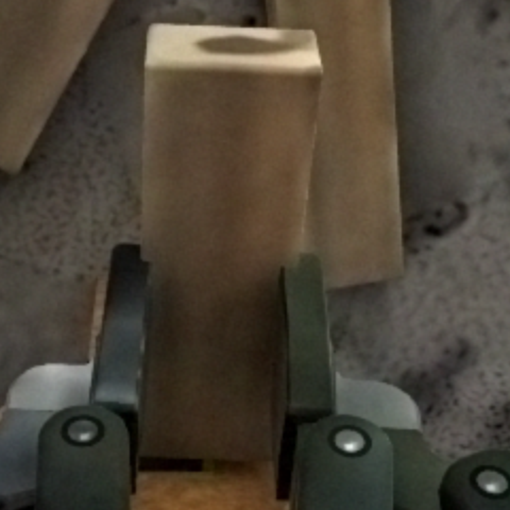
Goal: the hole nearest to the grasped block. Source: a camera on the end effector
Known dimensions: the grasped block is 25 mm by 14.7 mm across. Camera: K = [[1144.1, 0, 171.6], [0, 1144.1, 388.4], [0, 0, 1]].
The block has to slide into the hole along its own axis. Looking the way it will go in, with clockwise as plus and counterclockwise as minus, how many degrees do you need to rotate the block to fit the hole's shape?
-5°

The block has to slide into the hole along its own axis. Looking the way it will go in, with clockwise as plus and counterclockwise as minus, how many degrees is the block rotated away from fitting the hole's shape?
+5°

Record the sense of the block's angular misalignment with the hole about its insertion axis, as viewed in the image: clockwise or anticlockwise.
clockwise

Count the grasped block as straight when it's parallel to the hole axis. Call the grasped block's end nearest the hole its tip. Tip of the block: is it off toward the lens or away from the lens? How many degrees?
Away from the lens, 11°

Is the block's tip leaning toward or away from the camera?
It's leaning away from the camera.

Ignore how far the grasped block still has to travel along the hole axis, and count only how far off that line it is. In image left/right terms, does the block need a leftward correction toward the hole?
Yes
